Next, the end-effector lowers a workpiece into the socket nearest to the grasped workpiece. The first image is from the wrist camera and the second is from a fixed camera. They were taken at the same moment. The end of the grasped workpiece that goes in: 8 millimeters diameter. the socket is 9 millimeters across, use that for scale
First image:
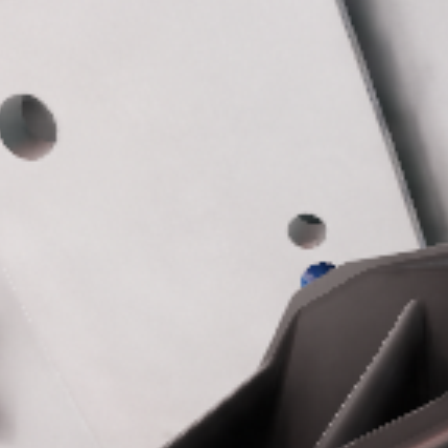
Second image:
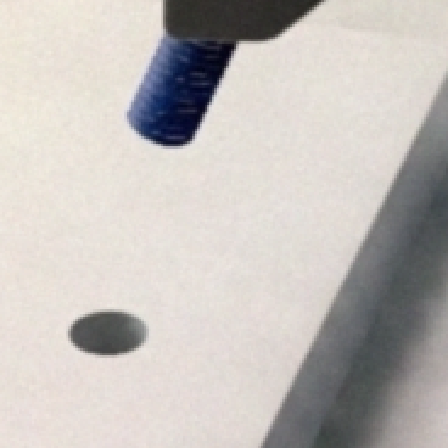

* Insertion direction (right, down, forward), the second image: [0.04, 0.86, 0.52]
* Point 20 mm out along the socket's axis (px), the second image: (103, 187)
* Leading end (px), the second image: (160, 126)
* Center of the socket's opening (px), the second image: (108, 332)
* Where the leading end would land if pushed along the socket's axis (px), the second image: (165, 333)
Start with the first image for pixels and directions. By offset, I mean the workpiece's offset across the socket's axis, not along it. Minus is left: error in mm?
4.9 mm
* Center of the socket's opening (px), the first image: (307, 231)
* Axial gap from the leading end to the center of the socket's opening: 28.2 mm
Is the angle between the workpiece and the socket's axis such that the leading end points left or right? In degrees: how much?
Left, 17°
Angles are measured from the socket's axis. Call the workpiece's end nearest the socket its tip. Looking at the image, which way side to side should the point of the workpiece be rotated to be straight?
Right
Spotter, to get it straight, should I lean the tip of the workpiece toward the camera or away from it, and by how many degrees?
Toward the camera, 16°
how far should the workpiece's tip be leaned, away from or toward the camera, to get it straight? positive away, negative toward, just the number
-16°
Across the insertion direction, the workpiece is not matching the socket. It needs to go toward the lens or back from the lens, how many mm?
Back from the lens, 4.5 mm.
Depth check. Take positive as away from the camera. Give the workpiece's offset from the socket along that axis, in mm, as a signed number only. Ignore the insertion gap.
-4.5
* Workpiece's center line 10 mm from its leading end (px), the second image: (192, 57)
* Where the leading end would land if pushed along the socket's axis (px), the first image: (331, 218)
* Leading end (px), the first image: (320, 280)
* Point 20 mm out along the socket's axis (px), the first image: (297, 274)
